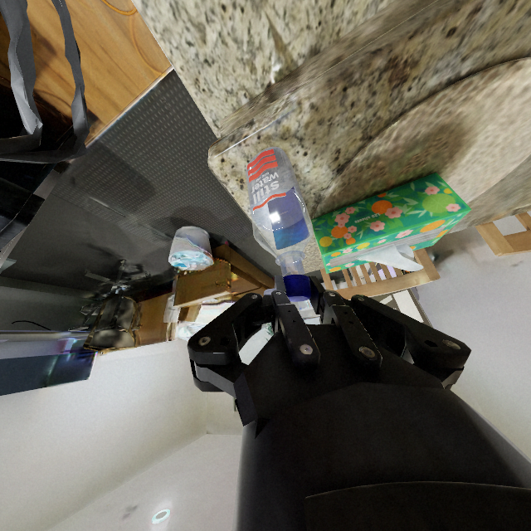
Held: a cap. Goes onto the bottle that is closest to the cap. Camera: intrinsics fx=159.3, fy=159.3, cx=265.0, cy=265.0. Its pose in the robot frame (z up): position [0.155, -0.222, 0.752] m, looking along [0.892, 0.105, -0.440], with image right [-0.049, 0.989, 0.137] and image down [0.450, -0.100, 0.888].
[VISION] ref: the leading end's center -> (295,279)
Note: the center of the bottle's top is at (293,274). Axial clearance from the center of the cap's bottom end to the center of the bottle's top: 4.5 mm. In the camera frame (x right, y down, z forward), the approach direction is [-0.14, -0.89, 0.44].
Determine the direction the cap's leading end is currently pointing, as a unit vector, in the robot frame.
[-0.03, 0.16, -0.99]
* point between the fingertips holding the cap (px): (294,285)
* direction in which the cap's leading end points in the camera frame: [0.02, -0.90, 0.43]
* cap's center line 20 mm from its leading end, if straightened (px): (299,298)
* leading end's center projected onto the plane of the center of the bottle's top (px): (294,275)
